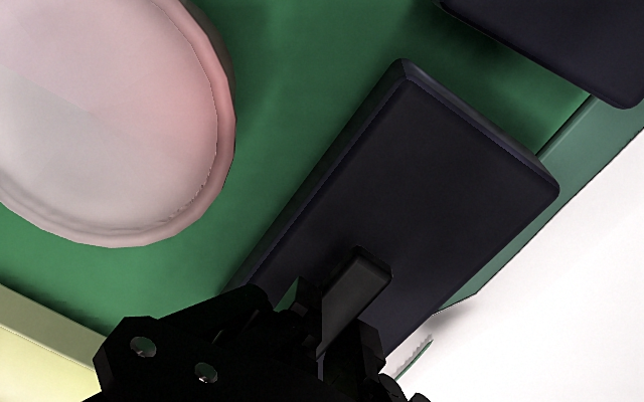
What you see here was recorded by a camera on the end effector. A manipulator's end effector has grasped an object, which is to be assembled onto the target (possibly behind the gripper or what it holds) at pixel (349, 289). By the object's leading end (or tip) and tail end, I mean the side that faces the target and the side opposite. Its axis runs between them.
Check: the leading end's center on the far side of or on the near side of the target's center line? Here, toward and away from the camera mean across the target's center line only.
near side
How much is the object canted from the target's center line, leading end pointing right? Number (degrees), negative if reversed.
0
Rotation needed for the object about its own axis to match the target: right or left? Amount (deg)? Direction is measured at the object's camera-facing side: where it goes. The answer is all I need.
left, 1 deg
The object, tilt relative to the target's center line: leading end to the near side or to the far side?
far side
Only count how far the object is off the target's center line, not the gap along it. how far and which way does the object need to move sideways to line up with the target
8.1 mm right
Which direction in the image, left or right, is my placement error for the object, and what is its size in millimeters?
Left, 8.1 mm
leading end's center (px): (323, 311)
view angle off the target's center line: 38 deg
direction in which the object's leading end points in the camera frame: [0.08, -0.40, 0.91]
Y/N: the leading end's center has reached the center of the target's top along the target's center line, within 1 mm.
no
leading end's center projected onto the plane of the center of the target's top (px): (327, 278)
